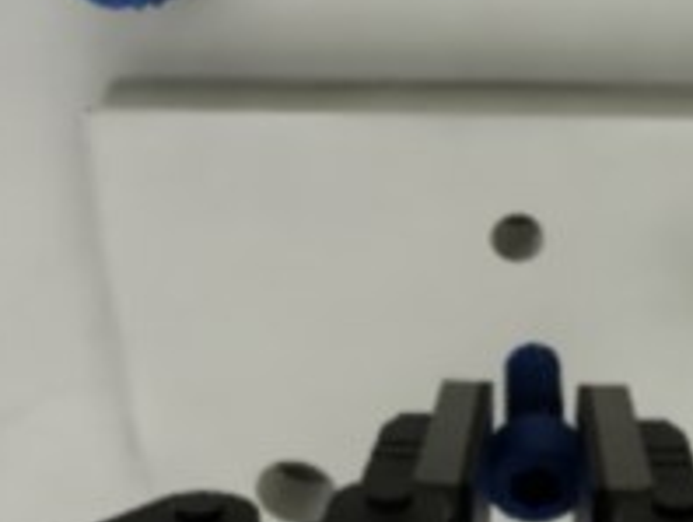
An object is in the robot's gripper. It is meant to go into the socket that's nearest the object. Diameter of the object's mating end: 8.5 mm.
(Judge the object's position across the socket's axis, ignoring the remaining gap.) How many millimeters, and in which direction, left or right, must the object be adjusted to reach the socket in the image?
2.6 mm, left
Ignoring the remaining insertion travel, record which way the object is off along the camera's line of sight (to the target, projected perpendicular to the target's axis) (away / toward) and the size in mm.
Away, 4.2 mm
